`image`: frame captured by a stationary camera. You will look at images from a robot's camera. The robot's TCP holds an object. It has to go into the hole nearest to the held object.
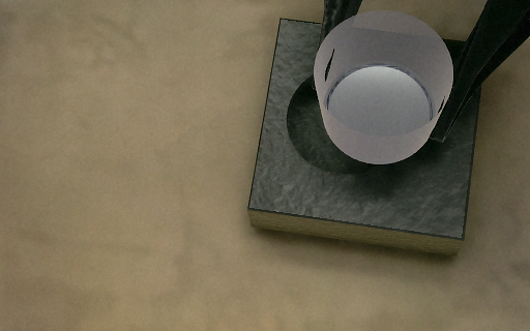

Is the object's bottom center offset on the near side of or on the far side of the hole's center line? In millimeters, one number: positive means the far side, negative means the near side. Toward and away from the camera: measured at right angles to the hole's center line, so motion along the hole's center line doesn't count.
-1.8
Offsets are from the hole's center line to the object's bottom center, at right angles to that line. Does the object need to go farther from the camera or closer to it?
Farther from the camera, by 1.8 mm.
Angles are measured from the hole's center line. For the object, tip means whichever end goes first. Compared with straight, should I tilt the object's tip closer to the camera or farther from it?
Farther from the camera.
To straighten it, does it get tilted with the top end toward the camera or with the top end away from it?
Top toward
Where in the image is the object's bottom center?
(378, 112)
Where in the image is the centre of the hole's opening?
(343, 119)
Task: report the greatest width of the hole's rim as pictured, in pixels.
115
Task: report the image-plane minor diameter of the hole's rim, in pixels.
107
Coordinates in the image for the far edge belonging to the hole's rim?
(348, 66)
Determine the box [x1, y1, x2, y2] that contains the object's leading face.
[322, 61, 435, 165]
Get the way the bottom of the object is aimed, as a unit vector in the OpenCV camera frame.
[0.04, 0.35, 0.94]
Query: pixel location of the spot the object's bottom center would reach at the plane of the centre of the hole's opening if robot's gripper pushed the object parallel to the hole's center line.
(376, 126)
